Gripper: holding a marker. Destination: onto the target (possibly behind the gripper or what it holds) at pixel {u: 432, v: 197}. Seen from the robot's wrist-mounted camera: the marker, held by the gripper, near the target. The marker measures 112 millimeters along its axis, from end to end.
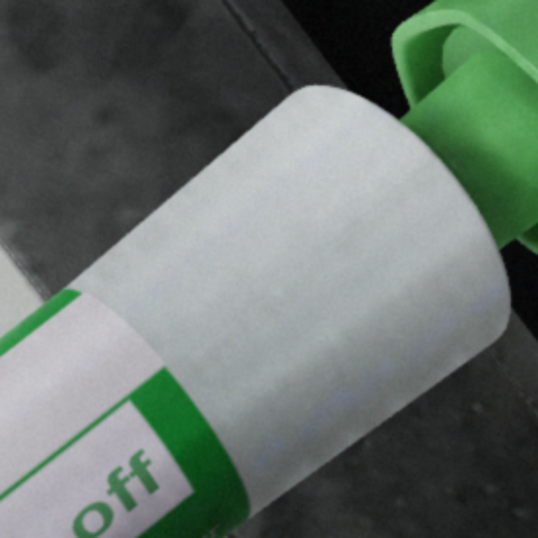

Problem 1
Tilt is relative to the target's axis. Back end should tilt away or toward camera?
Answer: away
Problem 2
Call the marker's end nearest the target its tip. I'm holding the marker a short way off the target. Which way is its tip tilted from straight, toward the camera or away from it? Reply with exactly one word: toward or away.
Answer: away
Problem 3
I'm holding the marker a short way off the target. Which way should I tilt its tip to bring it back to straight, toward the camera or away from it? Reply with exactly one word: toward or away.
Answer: toward
